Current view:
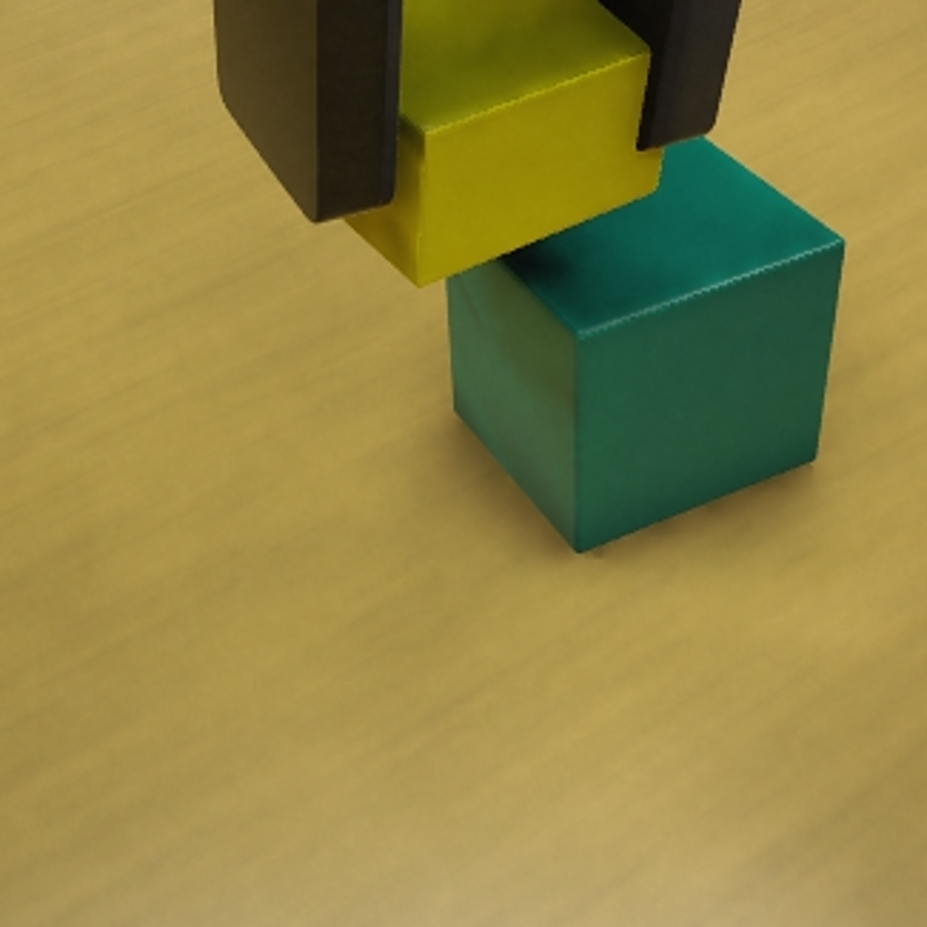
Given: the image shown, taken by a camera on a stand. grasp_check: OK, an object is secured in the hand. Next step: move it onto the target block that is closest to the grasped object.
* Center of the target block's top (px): [635, 218]
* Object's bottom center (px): [452, 167]
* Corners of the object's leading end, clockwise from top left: [252, 142], [480, 62], [659, 193], [417, 293]
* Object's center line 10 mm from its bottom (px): [457, 65]
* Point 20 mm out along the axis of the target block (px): [642, 23]
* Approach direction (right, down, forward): [0.10, 0.74, 0.67]
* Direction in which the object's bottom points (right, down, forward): [0.00, 0.70, 0.72]
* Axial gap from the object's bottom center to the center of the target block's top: 12.3 mm
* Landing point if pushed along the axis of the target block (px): [458, 284]
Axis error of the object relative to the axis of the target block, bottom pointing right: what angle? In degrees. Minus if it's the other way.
-6
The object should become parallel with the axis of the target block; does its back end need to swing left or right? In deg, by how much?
Left, 6 degrees
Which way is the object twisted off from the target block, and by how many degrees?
Counterclockwise, 9°
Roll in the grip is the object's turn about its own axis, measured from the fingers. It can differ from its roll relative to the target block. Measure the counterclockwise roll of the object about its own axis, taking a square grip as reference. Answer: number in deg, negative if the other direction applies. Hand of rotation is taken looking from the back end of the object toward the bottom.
+9
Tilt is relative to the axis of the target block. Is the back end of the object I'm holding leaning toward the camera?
Yes.
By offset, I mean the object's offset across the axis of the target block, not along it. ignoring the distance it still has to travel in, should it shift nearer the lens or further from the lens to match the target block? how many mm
further from the lens, 10.3 mm
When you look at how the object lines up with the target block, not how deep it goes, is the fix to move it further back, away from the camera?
Yes
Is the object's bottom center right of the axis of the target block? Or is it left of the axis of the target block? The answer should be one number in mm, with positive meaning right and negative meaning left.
-16.8
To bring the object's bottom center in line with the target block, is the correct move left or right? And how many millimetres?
Right, 16.8 mm
